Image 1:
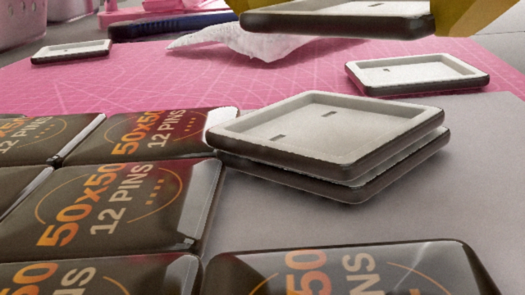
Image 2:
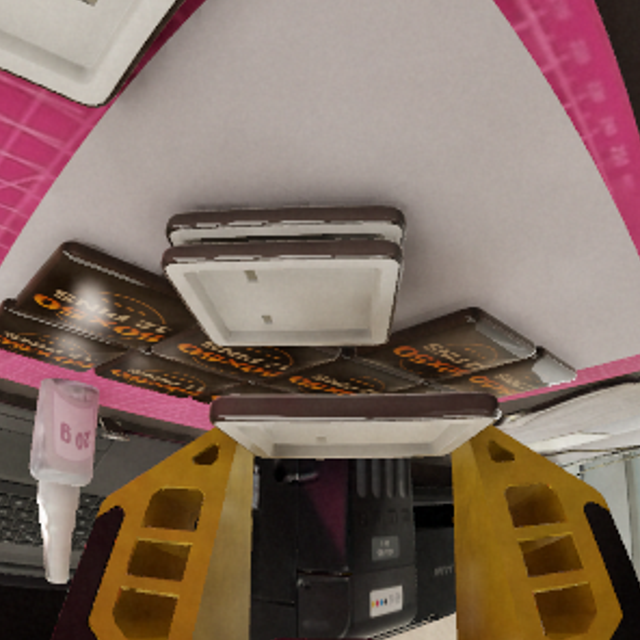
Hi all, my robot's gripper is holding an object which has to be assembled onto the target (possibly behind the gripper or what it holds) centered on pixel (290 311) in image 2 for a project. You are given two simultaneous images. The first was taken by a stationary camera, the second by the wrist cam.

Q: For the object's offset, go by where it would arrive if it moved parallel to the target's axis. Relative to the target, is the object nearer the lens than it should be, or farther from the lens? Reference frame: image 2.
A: Nearer
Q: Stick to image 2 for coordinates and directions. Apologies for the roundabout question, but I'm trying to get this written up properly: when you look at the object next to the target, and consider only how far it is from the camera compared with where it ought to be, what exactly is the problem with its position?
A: It's too close to the camera
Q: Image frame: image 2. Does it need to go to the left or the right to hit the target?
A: left
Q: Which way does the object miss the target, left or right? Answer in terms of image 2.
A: right
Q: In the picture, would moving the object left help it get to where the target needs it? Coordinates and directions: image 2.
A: Yes
